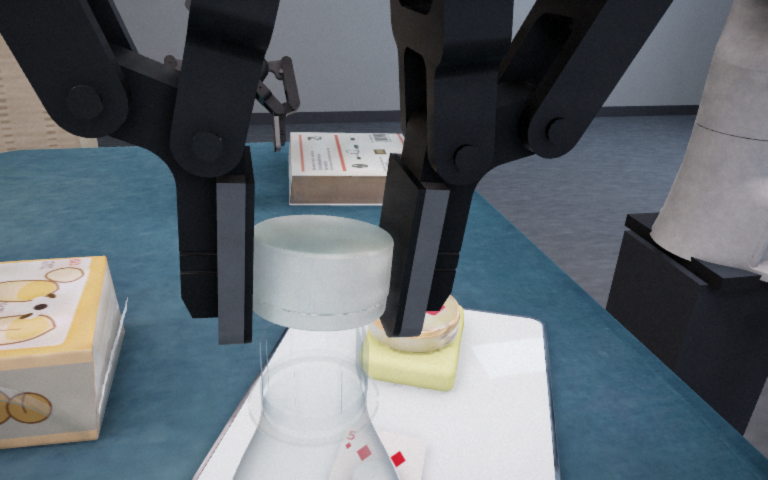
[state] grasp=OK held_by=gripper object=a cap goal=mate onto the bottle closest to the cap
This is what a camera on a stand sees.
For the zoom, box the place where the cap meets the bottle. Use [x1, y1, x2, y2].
[180, 170, 440, 430]
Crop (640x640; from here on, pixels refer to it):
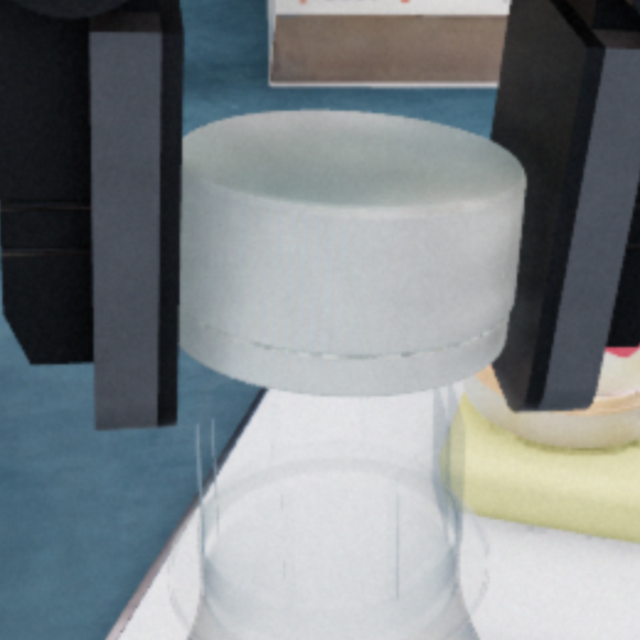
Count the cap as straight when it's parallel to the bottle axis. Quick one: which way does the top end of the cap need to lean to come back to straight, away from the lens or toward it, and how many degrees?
Toward the lens, 9°
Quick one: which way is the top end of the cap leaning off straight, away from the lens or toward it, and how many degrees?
Away from the lens, 9°
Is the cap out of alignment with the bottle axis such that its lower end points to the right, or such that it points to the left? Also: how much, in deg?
left, 4°
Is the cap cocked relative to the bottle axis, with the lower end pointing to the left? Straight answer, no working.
yes
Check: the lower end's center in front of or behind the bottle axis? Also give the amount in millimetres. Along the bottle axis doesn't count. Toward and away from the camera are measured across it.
behind, 2.5 mm
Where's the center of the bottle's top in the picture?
(328,408)
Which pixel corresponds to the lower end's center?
(340,325)
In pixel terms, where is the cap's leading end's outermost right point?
(504,331)
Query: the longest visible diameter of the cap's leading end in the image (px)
336 px
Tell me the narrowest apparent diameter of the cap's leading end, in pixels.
132 px
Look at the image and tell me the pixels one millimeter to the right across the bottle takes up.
10.9
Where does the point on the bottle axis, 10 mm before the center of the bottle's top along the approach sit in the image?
(327,315)
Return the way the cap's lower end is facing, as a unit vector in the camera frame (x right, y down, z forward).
[-0.09, 0.96, 0.28]
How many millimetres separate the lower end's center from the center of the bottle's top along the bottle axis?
7.4 mm
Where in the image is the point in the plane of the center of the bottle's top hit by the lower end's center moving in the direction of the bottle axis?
(341,392)
